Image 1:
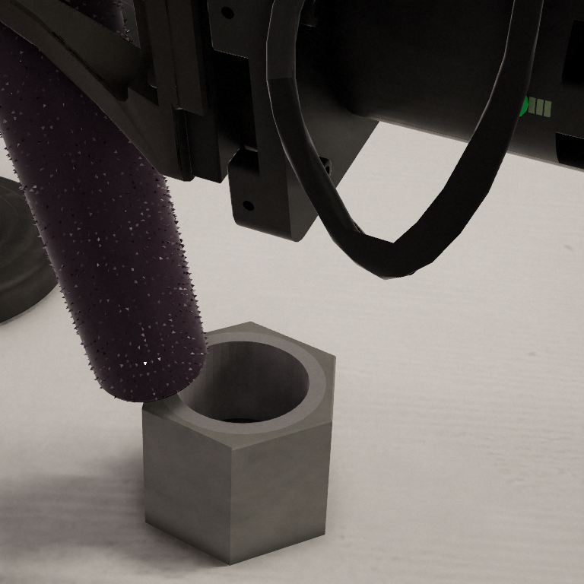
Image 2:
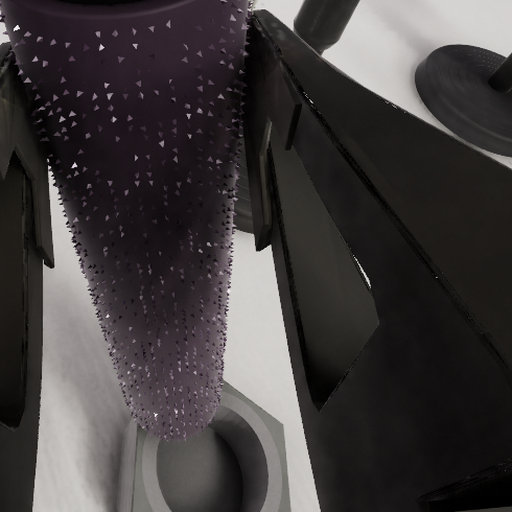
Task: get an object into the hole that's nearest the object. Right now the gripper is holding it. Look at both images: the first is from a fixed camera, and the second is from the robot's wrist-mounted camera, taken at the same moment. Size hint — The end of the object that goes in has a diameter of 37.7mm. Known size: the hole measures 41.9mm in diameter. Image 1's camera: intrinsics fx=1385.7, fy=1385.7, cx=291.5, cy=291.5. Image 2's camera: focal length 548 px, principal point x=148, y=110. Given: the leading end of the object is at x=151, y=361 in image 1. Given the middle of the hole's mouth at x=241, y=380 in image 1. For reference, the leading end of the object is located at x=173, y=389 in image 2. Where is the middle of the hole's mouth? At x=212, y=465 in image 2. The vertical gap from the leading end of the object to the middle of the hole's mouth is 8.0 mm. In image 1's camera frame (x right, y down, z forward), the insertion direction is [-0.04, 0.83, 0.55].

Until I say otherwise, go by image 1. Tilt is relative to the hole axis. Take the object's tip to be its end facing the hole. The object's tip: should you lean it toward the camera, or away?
toward
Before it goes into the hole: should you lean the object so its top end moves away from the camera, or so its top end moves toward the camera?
away
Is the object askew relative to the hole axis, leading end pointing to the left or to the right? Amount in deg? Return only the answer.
11° right
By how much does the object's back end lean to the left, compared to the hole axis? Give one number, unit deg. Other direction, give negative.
11
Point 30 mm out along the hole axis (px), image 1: x=243, y=300
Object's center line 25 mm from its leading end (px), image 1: x=132, y=302
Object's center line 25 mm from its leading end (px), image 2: x=169, y=362
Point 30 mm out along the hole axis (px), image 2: x=235, y=448
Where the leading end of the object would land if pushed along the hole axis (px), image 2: x=169, y=395
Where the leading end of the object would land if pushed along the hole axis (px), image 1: x=152, y=382
